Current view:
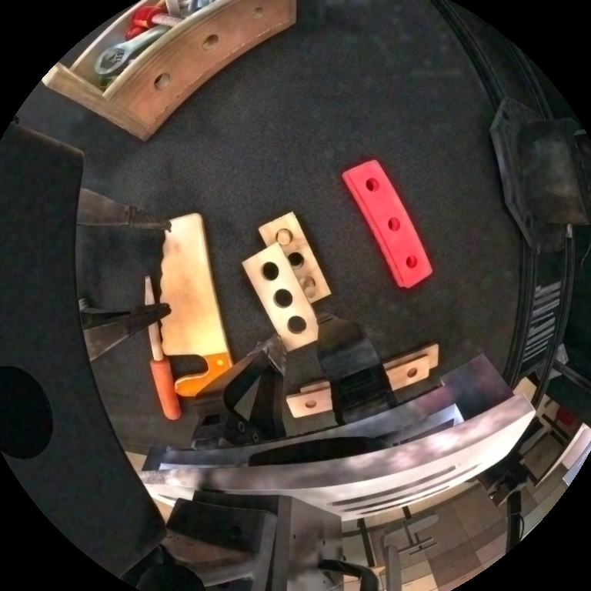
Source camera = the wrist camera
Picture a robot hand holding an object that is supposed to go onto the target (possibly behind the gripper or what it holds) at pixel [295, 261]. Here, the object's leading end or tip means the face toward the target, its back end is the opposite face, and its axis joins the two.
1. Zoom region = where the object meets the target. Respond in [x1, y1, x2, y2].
[190, 190, 410, 410]
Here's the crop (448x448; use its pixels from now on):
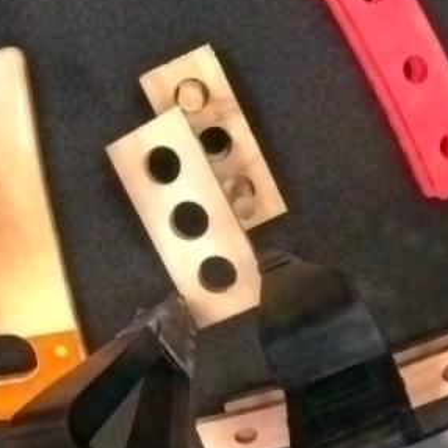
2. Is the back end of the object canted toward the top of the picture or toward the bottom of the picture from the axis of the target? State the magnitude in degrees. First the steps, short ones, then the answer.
Leading end at (192, 219)
10 mm back along its center line: (185, 225)
If it were straight, that would be at (191, 227)
The difference has a component of 1.6 px toward the top of the picture
At about 3.1 px/mm, that's 1.6 / 3.1 = 0.5 mm
Its back end leans asin(0.5 / 10) = 3° that way, so its leading end points toward the bottom of the picture
=> 3 deg up
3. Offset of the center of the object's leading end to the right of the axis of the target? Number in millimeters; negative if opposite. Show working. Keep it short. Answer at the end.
Leading end at (192, 219), target at (214, 145)
Gap along the axis ≈ 21.4 mm
Pushed straight on, it lands at (193, 204)
Its miss has a component of 21.5 px to the left
Scale that way ≈ 2.7 px/mm
Offset = 21.5 / 2.7 = 8.0 mm
=> -8.0
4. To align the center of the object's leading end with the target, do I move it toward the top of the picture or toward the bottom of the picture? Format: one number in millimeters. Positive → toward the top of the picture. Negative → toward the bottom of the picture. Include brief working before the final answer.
Leading end at (192, 219), target at (214, 145)
Gap along the axis ≈ 21.4 mm
Pushed straight on, it lands at (193, 204)
Its miss has a component of 59.6 px toward the bottom of the picture
Scale that way ≈ 2.66 px/mm
Offset = 59.6 / 2.66 = 22.4 mm
=> 22.4
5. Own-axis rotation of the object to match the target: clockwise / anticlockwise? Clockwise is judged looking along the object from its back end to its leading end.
clockwise
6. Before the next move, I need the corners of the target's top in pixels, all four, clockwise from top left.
(137, 78), (209, 42), (288, 210), (219, 243)
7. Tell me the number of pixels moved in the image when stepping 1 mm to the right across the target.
2.7
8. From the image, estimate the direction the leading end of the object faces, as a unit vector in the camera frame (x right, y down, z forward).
[0.18, -0.19, 0.97]
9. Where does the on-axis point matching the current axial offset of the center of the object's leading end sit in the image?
(216, 151)
